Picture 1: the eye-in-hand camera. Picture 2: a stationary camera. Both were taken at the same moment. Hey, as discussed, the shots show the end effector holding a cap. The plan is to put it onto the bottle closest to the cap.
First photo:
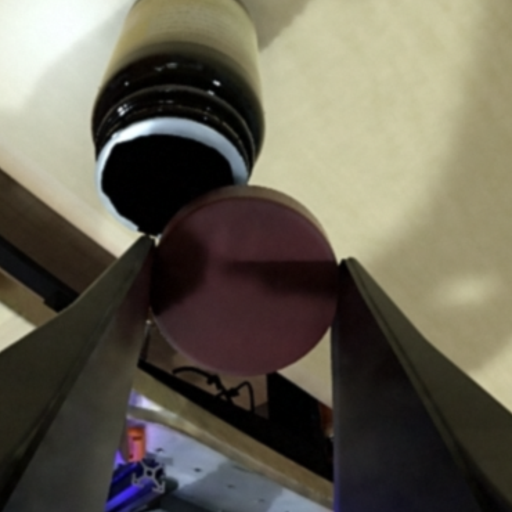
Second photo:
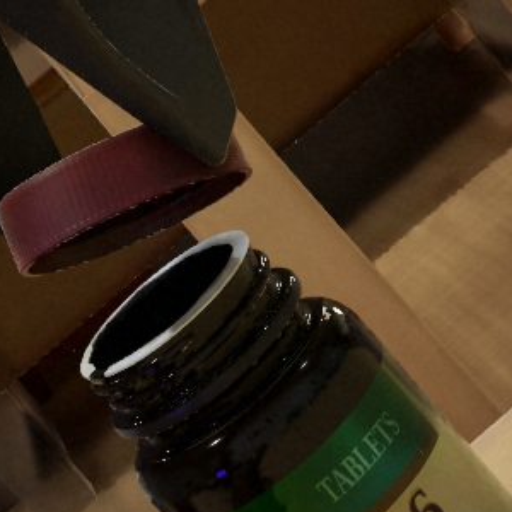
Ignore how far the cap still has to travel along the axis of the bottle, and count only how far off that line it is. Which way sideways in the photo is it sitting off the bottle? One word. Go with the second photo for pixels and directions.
right

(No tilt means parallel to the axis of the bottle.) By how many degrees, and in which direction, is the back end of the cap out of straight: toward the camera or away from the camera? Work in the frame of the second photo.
22°, away from the camera

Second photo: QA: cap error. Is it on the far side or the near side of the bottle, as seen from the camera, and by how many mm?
Near side, 20 mm

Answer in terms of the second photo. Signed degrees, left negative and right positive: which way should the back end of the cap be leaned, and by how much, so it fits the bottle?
-17°

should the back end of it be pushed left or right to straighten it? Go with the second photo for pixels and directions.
left
